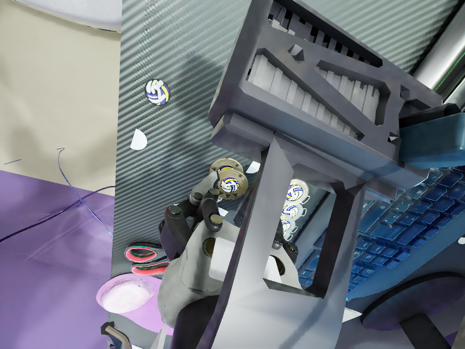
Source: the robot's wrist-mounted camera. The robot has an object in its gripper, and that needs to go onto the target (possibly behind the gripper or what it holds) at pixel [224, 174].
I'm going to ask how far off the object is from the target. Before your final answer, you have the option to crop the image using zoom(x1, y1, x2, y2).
zoom(170, 120, 270, 220)
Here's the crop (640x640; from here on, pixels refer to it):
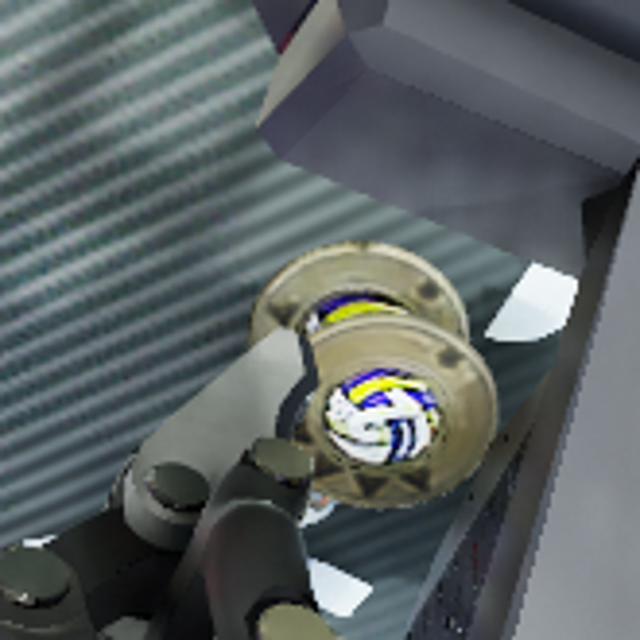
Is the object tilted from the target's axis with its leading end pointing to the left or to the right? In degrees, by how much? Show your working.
Leading end at [374, 417]
10 mm back along its center line: [375, 454]
If it were straight, that would be at [375, 454]
The difference has a component of 0.1 px to the left
At about 6.4 px/mm, that's 0.1 / 6.4 = 0.0 mm
Its tail end leans asin(0.0 / 10) = 0° that way
Answer: 0 degrees
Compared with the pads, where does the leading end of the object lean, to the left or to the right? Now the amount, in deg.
Can't tell exactly from this view: somewhere between 50 degrees left and 19 degrees right. I'd look again from closer, or from another side.
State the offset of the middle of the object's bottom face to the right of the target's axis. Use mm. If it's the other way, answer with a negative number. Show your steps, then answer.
Leading end at [374, 417], target at [350, 351]
Gap along the axis ≈ 11.8 mm
Pushed straight on, it lands at [374, 378]
Its miss has a component of 23.9 px to the right
Scale that way ≈ 5.89 px/mm
Offset = 23.9 / 5.89 = 4.1 mm
Answer: 4.1
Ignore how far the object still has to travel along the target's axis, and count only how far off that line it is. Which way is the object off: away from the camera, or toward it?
away
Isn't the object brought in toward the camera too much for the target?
No
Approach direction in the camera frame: [-0.02, -0.53, 0.85]
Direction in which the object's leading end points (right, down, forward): [-0.02, -0.53, 0.85]
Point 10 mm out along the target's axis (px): [350, 384]
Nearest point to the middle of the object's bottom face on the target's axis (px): [349, 390]
